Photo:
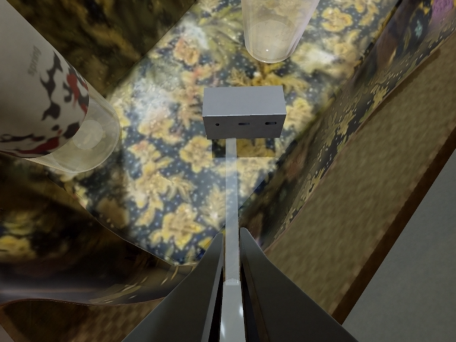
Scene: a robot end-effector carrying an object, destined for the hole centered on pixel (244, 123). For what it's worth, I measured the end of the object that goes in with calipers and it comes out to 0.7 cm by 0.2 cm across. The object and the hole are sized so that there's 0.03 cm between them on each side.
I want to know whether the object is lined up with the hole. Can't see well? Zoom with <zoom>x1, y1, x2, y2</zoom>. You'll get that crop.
<zoom>170, 90, 270, 190</zoom>
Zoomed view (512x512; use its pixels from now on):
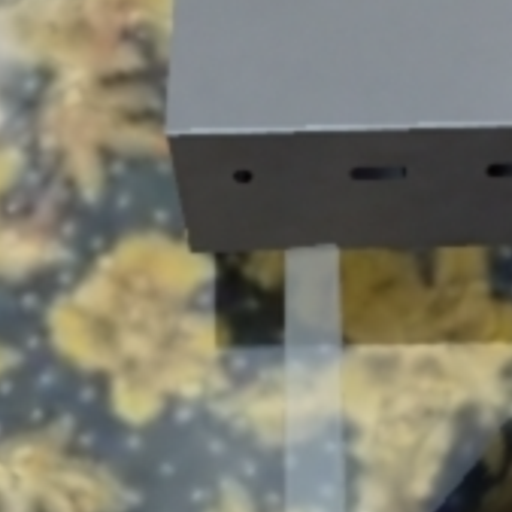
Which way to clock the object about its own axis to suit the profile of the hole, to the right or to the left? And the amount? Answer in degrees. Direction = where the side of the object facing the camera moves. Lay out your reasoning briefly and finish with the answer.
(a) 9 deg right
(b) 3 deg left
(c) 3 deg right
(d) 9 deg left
Across its leading end, its midline runs from (285, 251) to (338, 245)
Matched to the hole, that would run from (284, 249) to (339, 248)
So it's rolled about 9° to the left
So: a
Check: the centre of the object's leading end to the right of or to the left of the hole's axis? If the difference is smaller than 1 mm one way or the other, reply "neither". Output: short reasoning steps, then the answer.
Leading end at (311, 248), hole at (378, 173)
Gap along the axis ≈ 11.9 mm
Pushed straight in, it lands at (311, 174)
Its miss has a component of 67.6 px to the left
Scale that way ≈ 7.55 px/mm
Offset = 67.6 / 7.55 = 9.0 mm
So: left
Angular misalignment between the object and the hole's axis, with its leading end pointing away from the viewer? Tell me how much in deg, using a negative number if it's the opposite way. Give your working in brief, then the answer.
Leading end at (311, 248)
30 mm back along its center line: (314, 463)
If it were straight, that would be at (314, 463)
The difference has a component of 0.2 px away from the viewer
At about 3.63 px/mm, that's 0.2 / 3.63 = 0.1 mm
Its rear end leans asin(0.1 / 30) = 0° that way
So: 0
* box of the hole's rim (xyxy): [349, 166, 407, 180]
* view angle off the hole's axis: 51 deg
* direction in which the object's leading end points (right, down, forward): [-0.01, -0.89, 0.45]
